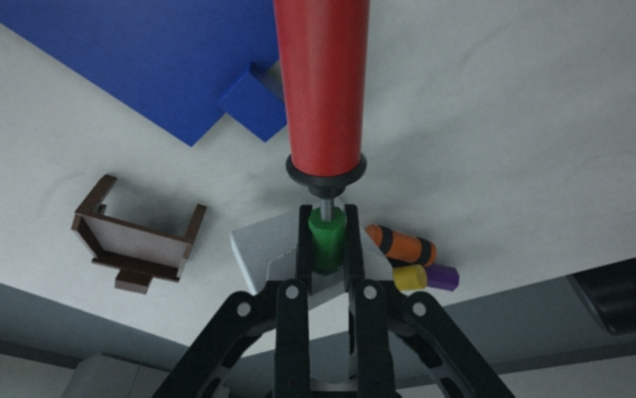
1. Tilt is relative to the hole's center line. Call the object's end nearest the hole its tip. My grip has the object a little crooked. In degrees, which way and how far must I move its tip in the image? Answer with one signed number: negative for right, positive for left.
10°

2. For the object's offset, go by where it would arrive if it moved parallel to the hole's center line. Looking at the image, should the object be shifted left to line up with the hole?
Yes

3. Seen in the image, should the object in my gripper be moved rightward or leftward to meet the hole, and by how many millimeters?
Leftward, 2.9 mm

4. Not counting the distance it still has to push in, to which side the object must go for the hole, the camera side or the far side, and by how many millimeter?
To the far side, 9.5 mm.

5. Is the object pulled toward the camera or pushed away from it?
pulled

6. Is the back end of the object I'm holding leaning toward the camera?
No.

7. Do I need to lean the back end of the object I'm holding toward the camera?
Yes.

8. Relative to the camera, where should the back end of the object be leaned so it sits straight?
Toward the camera
